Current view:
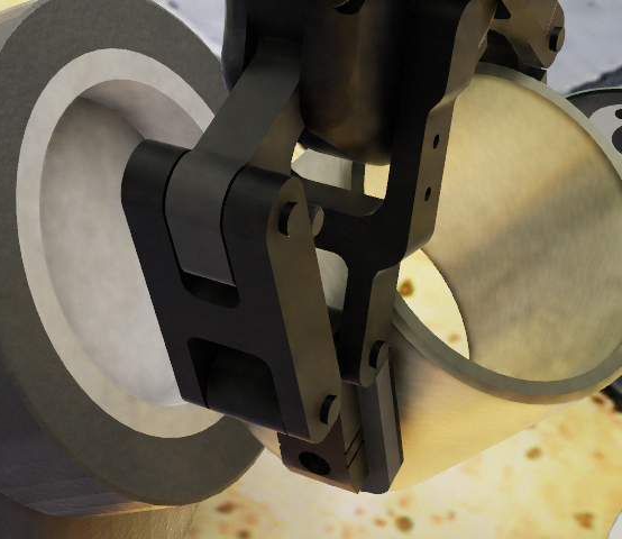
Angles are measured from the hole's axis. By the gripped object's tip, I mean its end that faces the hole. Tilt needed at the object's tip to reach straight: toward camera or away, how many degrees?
Toward, 23.3°

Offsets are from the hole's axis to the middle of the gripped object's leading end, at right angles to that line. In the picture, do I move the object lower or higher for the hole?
Move it higher in the picture.

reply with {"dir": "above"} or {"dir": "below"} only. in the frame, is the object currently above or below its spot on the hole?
{"dir": "below"}

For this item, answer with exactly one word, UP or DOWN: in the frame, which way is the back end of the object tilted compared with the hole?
UP

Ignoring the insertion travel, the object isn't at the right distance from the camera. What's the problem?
It's too far from the camera.

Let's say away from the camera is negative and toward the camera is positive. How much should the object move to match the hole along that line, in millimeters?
+21.5 mm

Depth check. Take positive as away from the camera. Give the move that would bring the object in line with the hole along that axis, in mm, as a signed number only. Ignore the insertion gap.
-21.5
